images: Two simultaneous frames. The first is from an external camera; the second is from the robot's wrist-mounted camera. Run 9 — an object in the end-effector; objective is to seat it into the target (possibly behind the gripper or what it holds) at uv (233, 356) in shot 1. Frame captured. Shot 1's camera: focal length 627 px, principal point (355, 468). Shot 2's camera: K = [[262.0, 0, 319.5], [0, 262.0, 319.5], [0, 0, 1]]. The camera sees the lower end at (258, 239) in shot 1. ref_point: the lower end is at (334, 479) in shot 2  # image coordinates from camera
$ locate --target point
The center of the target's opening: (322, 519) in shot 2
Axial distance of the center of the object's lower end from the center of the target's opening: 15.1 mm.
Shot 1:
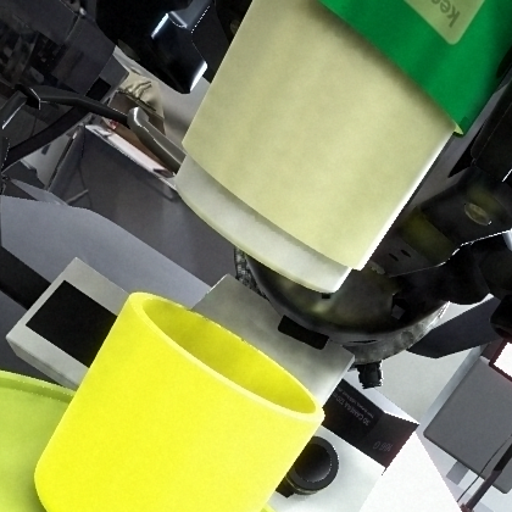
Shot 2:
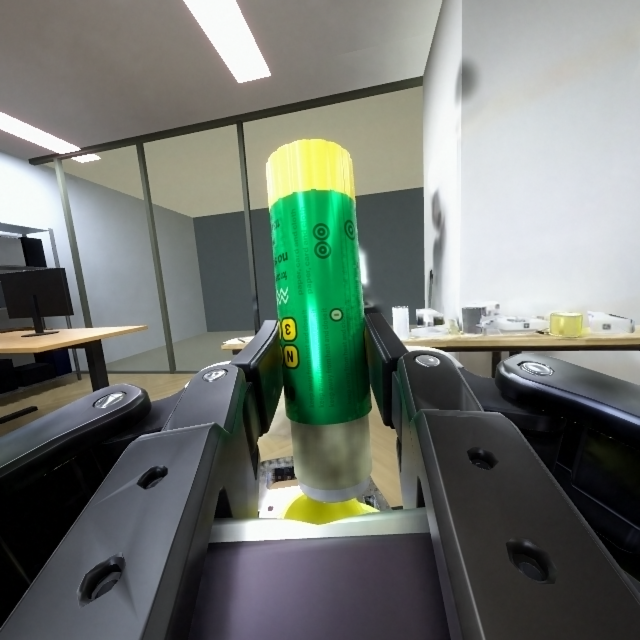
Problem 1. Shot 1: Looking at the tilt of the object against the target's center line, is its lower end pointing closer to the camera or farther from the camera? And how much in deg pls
Farther, 9°

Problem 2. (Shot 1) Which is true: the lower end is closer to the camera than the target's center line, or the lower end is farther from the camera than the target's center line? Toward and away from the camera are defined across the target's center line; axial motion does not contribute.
Farther

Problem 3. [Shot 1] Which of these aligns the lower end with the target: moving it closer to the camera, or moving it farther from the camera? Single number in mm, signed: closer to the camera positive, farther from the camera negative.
0.7
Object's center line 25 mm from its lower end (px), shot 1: (365, 56)
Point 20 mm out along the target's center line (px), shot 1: (311, 230)
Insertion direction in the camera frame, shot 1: [-0.56, 0.79, 0.24]
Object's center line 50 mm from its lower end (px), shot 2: (322, 336)
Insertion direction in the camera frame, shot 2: [0.07, 0.99, 0.13]
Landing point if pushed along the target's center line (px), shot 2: (336, 518)
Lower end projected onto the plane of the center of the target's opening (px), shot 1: (201, 334)

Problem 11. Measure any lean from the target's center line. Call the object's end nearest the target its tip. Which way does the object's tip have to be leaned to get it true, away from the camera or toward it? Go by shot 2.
Away

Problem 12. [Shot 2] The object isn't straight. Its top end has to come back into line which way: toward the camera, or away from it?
toward
